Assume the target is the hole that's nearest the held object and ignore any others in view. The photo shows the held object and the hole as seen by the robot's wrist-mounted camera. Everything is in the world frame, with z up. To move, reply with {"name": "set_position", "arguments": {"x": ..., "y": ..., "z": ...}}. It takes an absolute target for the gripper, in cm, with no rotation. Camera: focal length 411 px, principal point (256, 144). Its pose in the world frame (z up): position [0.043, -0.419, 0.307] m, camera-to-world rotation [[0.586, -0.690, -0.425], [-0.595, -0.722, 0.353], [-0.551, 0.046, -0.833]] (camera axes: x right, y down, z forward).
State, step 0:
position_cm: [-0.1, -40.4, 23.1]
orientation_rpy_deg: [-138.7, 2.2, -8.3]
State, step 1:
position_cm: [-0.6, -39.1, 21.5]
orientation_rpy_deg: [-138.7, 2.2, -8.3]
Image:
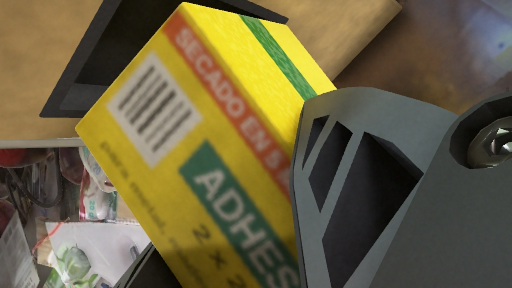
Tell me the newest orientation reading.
[-138.7, 2.2, -8.3]
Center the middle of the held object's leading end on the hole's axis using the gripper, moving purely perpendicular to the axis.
{"name": "set_position", "arguments": {"x": -1.0, "y": -39.1, "z": 21.2}}
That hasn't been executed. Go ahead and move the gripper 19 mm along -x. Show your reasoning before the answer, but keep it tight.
Now at [-0.6, -39.1, 21.5]
Move by [-1.9, 0.0, 0.0]
x: -0.6 - 1.9 = -2.5
y: -39.1 + 0.0 = -39.1
z: 21.5 + 0.0 = 21.5
Answer: {"name": "set_position", "arguments": {"x": -2.5, "y": -39.1, "z": 21.5}}
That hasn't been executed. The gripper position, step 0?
[-0.1, -40.4, 23.1]
